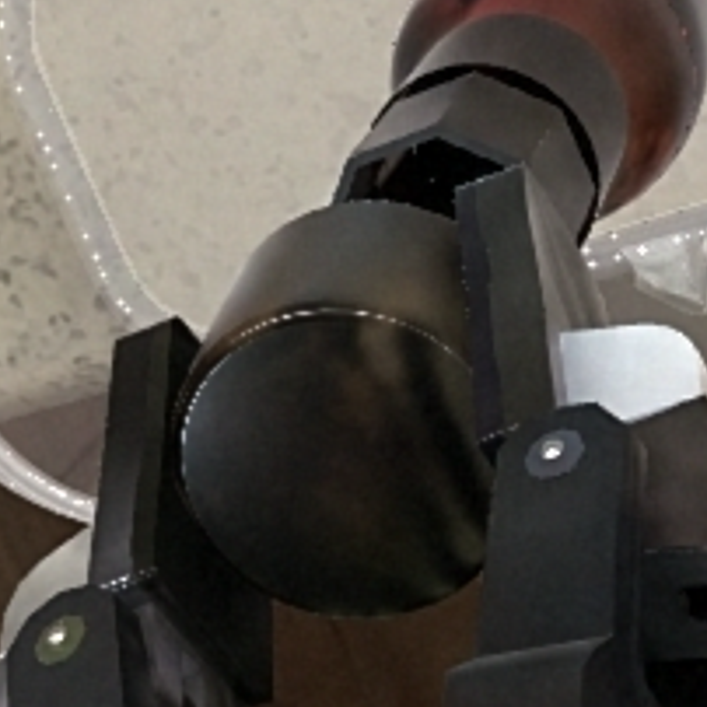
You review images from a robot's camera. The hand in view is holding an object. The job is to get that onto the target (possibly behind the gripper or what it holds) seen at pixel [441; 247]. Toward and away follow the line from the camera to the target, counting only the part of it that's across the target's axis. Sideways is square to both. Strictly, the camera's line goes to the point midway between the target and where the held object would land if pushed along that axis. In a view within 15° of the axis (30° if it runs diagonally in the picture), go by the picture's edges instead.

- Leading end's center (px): (379, 350)
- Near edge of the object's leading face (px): (457, 220)
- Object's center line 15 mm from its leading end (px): (360, 418)
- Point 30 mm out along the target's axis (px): (375, 354)
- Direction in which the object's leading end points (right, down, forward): [0.14, -0.38, 0.91]
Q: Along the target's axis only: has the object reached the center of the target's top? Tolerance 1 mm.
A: No
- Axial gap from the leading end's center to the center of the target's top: 17.8 mm
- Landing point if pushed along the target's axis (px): (417, 288)
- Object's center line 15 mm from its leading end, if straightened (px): (341, 411)
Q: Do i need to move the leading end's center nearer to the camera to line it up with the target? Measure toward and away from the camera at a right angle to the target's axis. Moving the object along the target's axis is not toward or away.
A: Yes
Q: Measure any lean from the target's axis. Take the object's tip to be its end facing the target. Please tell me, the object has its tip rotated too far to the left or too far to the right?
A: Too far to the left.
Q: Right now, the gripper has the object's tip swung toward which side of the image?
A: Left
